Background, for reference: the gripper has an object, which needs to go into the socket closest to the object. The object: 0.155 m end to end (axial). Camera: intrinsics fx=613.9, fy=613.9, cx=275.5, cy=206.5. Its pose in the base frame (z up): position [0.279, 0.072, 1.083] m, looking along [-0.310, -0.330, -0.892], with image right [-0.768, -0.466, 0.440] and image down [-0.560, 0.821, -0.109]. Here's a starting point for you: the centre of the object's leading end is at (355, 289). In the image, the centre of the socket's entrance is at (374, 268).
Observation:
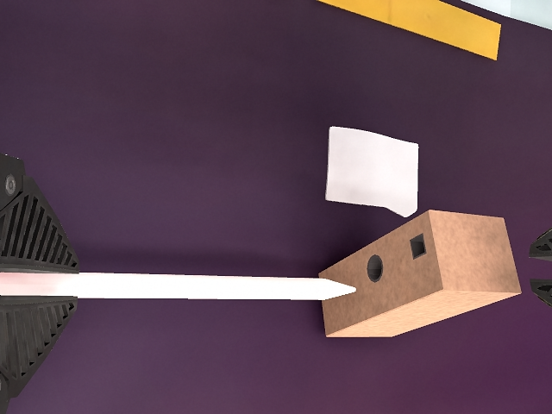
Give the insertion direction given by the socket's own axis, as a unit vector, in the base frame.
[-0.87, -0.49, 0.00]

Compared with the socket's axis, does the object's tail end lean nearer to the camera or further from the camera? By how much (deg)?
Further, 1 deg

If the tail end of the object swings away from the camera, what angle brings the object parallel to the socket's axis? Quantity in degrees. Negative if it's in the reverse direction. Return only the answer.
-1

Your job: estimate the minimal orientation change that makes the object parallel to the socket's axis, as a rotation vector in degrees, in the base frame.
[0, -1, -1]

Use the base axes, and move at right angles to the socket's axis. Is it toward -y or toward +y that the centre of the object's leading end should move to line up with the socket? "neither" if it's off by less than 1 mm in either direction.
-y

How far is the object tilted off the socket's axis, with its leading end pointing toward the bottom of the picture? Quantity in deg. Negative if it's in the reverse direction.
-1

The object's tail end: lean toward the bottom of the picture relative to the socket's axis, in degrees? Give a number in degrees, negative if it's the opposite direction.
1

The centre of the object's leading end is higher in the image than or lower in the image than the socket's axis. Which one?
Lower

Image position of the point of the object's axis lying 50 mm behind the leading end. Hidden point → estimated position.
(245, 287)

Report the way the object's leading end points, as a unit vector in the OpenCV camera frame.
[0.90, 0.07, 0.42]

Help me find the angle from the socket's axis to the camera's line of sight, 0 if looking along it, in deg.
55 deg

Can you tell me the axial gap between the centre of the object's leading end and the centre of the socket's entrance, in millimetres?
10.0 mm

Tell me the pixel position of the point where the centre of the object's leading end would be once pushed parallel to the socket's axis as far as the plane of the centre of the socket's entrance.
(375, 290)
